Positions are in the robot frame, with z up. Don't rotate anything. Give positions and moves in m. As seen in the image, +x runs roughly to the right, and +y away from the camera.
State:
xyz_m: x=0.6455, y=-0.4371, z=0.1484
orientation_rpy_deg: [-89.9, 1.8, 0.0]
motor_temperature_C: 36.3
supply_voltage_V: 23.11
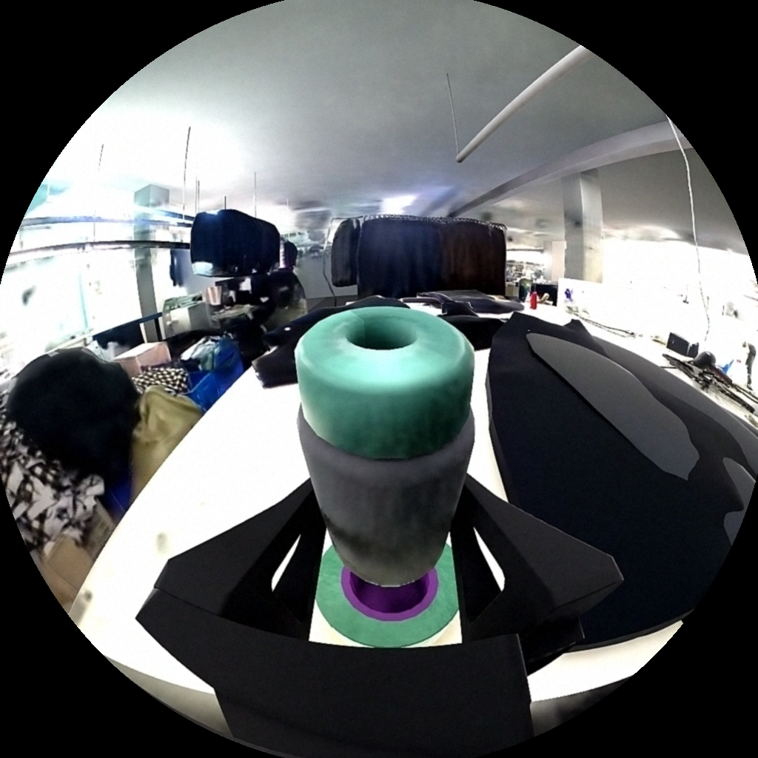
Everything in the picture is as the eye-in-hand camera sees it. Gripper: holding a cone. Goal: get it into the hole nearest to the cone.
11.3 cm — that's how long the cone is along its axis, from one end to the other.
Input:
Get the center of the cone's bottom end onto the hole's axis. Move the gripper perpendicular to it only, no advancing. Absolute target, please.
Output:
x=0.6452, y=-0.4318, z=0.1484

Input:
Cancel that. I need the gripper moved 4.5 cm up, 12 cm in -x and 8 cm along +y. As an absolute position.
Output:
x=0.5255, y=-0.3571, z=0.1934

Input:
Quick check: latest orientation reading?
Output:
[-89.9, 1.8, 0.0]
